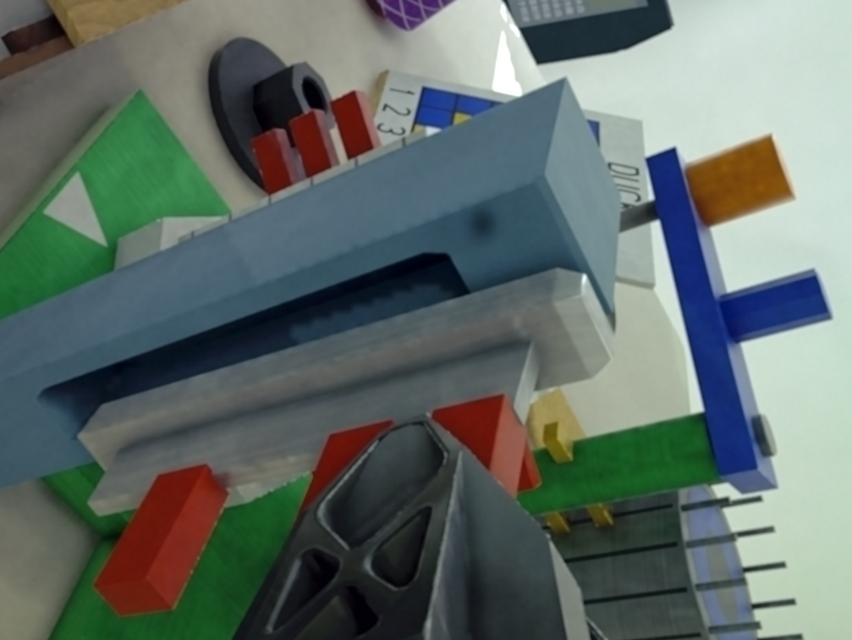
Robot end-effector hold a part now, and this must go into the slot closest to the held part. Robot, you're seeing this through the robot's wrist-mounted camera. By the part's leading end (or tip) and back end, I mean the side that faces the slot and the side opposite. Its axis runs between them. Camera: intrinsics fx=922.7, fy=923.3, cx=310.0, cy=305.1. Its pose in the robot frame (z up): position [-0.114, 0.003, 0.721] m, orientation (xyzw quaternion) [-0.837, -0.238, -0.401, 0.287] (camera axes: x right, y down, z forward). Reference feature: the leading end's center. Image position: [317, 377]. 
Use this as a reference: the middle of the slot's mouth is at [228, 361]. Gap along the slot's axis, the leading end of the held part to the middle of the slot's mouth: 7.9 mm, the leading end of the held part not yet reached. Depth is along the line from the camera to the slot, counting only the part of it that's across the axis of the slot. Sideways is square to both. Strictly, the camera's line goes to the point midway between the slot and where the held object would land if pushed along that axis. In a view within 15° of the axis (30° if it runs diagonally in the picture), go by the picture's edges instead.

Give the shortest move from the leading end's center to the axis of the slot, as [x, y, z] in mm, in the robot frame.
[-2.9, 0.7, -18.1]
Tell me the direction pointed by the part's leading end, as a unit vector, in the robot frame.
[0.22, 0.98, 0.00]
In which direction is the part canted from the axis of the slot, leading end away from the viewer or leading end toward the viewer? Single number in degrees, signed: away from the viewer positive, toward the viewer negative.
-0.8
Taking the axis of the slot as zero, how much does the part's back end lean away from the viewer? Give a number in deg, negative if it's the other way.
+0.8
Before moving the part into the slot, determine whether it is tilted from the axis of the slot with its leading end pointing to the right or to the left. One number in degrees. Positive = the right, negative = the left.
-0.6
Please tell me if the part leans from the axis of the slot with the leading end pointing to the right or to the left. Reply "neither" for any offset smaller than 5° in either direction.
neither
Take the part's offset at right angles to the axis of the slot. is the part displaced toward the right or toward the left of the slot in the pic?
toward the right
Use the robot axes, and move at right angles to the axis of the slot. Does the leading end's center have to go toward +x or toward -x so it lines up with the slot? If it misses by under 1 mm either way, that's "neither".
-x
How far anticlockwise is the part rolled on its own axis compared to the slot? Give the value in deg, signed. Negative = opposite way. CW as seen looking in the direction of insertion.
-1.1
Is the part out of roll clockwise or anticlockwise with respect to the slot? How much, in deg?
clockwise, 1.1°
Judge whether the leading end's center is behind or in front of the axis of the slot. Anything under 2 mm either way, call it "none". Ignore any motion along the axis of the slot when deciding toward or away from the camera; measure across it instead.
in front
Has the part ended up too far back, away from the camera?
No
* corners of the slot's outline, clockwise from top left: [31, 392], [443, 245], [485, 319], [73, 444]
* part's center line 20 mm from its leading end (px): [271, 478]
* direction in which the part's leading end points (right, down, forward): [0.29, -0.57, 0.77]
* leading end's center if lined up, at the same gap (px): [209, 392]
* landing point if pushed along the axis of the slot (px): [332, 344]
